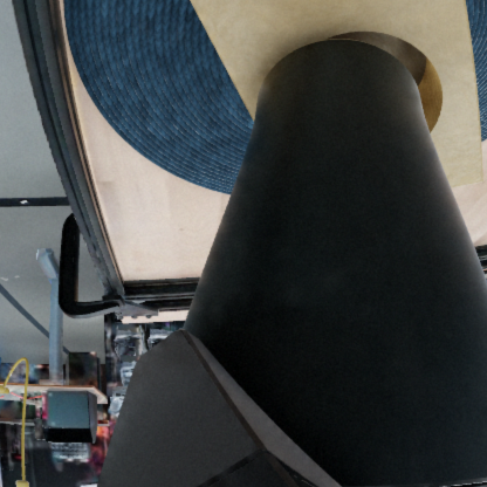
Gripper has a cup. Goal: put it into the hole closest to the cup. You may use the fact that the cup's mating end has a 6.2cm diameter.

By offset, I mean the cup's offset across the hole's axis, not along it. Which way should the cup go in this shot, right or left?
It should go right.
